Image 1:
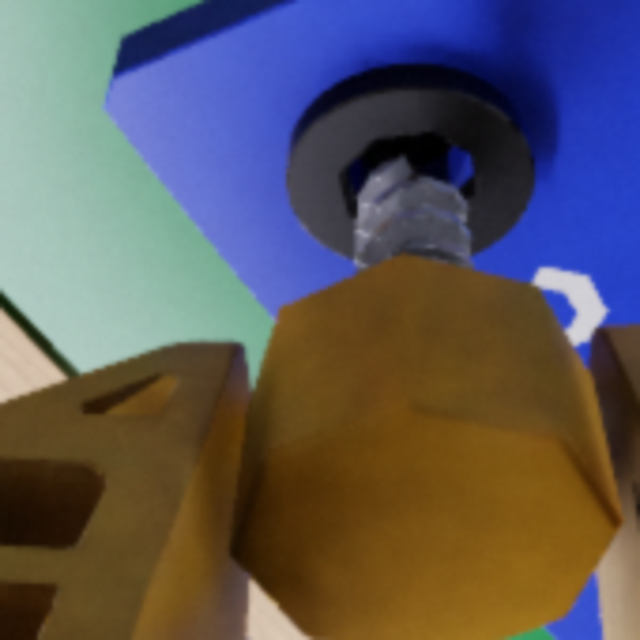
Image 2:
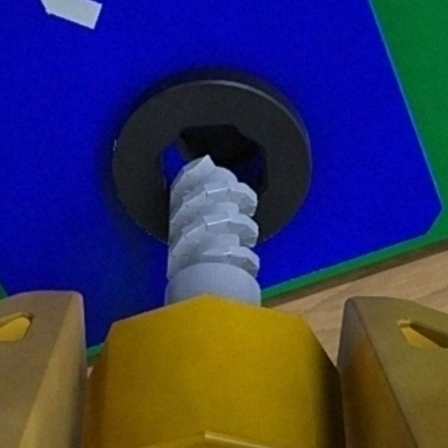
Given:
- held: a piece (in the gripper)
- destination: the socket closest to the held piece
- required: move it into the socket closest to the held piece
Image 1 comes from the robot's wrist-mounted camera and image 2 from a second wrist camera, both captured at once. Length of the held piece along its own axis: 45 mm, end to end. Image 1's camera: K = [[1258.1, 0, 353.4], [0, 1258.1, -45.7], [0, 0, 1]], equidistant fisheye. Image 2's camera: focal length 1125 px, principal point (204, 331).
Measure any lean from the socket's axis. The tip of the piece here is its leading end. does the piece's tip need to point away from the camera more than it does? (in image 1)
no
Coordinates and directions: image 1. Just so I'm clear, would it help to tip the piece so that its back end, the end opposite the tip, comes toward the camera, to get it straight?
No
